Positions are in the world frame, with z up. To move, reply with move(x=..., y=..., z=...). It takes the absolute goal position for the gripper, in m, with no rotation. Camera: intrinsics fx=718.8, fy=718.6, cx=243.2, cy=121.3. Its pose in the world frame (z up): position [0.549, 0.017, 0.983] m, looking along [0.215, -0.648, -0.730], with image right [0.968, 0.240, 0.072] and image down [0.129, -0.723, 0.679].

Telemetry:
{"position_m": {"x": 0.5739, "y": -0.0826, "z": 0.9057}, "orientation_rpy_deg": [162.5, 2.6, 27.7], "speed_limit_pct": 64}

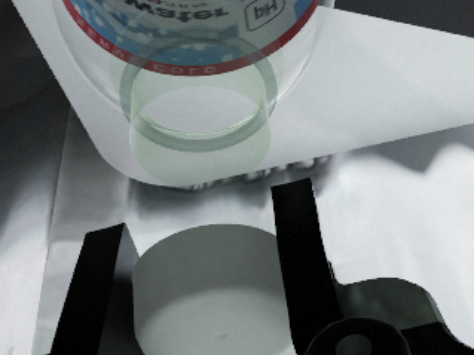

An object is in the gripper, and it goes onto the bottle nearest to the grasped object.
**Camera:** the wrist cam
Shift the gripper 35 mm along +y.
move(x=0.5739, y=-0.0476, z=0.9057)
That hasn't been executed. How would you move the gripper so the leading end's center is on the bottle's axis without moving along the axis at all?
move(x=0.5688, y=-0.0668, z=0.9057)
